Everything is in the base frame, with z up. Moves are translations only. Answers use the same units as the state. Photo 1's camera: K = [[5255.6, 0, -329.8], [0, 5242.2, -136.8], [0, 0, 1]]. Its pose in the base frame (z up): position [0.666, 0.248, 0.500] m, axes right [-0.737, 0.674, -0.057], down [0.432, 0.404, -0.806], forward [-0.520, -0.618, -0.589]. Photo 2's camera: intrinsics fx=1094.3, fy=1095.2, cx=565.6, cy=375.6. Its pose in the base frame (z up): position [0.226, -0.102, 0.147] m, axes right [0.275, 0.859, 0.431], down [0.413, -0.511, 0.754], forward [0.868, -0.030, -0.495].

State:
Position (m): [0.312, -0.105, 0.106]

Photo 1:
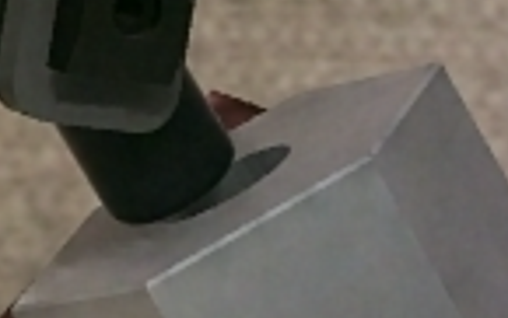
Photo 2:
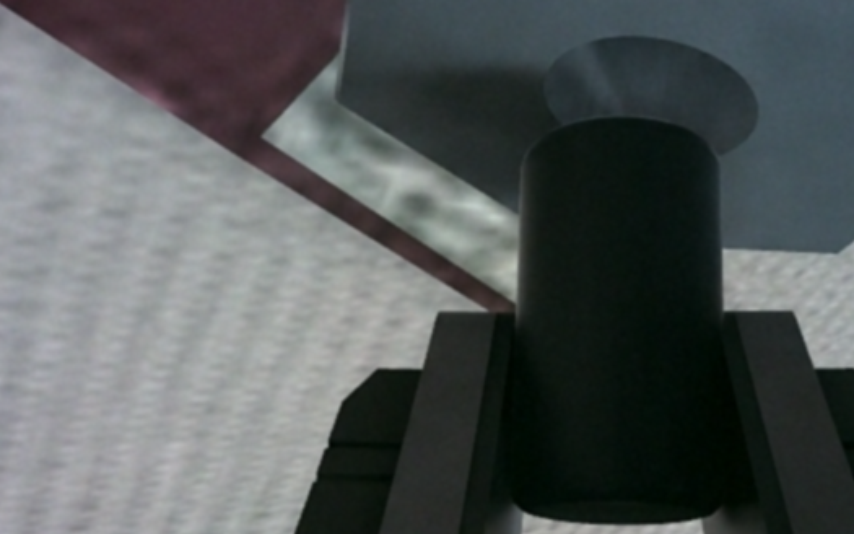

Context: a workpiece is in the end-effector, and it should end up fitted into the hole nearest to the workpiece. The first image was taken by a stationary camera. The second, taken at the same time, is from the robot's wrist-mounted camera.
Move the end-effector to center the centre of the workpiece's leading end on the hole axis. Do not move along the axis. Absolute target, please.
[0.308, -0.103, 0.108]

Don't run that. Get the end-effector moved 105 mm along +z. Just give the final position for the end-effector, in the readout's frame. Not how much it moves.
[0.312, -0.105, 0.211]
